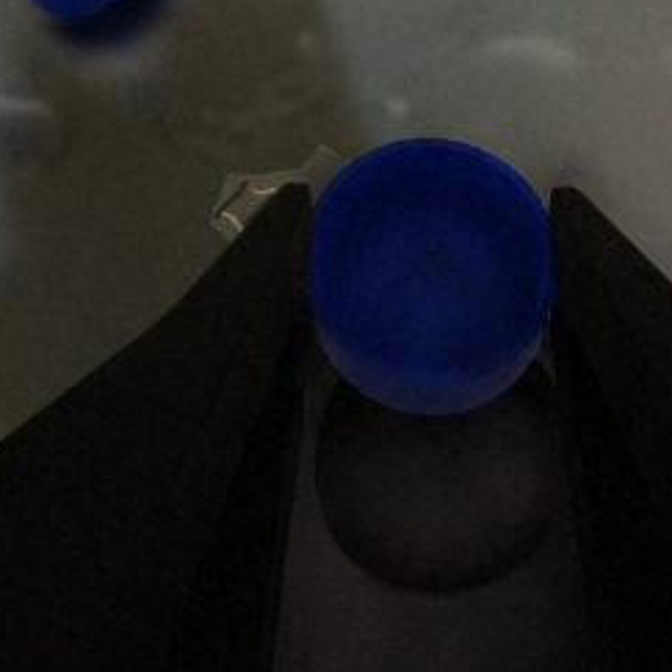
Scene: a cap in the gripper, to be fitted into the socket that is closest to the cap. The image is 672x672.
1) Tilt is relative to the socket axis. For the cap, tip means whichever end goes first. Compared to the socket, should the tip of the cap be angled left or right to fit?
Right.

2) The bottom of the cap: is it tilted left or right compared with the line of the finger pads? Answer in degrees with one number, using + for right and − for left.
0

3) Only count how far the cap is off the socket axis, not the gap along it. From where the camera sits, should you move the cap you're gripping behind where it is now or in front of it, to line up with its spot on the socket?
In front

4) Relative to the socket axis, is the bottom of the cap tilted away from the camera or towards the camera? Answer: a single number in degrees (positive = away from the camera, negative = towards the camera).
3

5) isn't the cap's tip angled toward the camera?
no

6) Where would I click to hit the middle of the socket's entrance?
[435, 429]

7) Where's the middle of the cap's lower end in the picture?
[428, 291]

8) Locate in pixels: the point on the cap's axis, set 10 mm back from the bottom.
[429, 253]

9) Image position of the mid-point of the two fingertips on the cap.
[429, 226]

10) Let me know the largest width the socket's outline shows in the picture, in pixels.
300 px

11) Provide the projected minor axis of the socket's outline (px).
269 px

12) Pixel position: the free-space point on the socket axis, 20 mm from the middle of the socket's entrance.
[409, 363]

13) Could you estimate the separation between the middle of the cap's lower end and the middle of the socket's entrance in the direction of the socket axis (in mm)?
7.7 mm

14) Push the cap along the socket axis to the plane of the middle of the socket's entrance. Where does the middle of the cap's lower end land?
[436, 317]
